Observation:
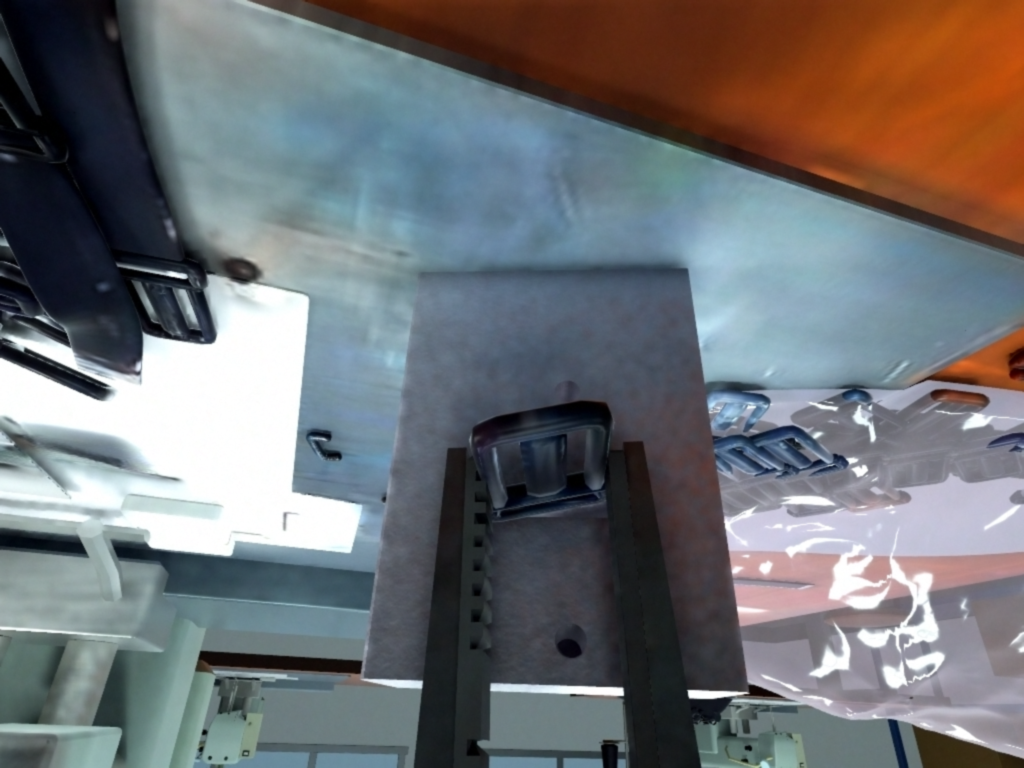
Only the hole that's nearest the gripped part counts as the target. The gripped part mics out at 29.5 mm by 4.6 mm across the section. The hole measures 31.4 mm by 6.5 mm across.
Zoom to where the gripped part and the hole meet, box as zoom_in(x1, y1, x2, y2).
zoom_in(380, 360, 670, 650)
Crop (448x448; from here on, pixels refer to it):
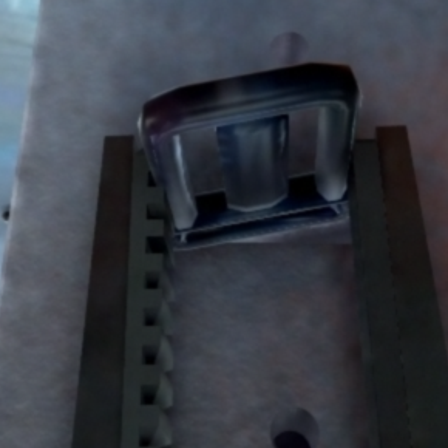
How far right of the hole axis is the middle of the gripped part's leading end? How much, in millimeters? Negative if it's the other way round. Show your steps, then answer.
Leading end at [258, 225], hole at [291, 221]
Gap along the axis ≈ 3.5 mm
Pushed straight in, it lands at [258, 233]
Its miss has a component of 32.7 px left
Scale that way ≈ 6.86 px/mm
Offset = 32.7 / 6.86 = 4.8 mm
So: -4.8
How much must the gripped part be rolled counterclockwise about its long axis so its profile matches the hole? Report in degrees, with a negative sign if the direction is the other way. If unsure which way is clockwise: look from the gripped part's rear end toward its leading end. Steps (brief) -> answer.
Across its leading end, its midline runs from [164, 243] to [352, 208]
Matched to the hole, that would run from [163, 224] to [355, 226]
So it's rolled about 12° counterclockwise
So: -12
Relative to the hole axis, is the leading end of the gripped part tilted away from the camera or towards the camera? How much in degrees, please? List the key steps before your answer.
If it were straight, the gripped part would be seen about 18° from end-on
It's seen about 19° from end-on
Its rear end leans 19 - 18 = 1° away from the camera, so its leading end points towards the camera
So: 1° towards
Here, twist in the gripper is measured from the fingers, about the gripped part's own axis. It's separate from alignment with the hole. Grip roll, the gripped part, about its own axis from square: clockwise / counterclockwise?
counterclockwise
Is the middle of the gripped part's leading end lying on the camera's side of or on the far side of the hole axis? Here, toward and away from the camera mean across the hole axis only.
camera's side
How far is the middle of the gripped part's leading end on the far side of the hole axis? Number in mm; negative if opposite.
-2.0
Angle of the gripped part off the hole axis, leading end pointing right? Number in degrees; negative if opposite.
1
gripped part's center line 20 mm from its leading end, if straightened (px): [256, 174]
